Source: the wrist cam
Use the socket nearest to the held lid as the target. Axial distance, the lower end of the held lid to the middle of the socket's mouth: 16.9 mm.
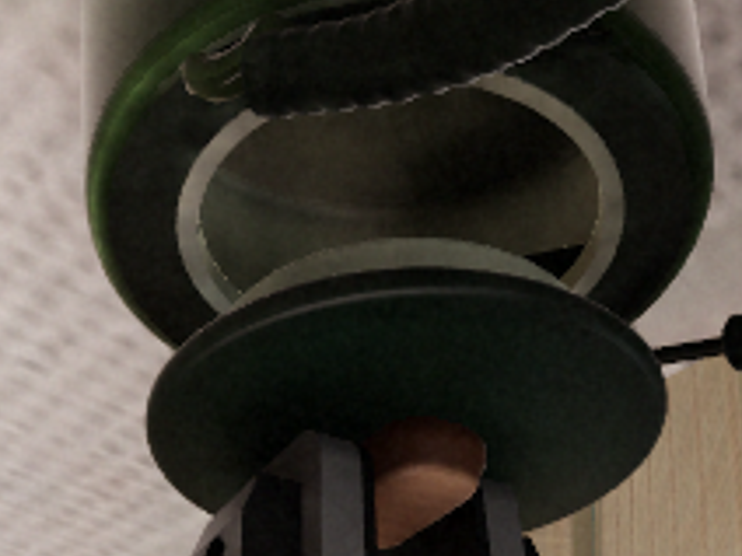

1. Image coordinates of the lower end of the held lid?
[402, 357]
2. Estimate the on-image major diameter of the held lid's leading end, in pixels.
380
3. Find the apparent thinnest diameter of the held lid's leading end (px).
217
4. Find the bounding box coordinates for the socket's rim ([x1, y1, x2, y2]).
[198, 84, 604, 360]
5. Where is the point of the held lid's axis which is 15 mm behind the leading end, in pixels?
[409, 463]
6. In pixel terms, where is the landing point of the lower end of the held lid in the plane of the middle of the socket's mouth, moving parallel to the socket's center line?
[396, 255]
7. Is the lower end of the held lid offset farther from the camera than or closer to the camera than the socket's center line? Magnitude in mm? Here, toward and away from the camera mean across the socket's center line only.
2.9 mm farther
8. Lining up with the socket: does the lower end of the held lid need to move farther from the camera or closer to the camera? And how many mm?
2.9 mm closer
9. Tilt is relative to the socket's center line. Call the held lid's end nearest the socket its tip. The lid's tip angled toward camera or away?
toward
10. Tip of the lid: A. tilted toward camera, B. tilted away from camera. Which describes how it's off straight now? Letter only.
A
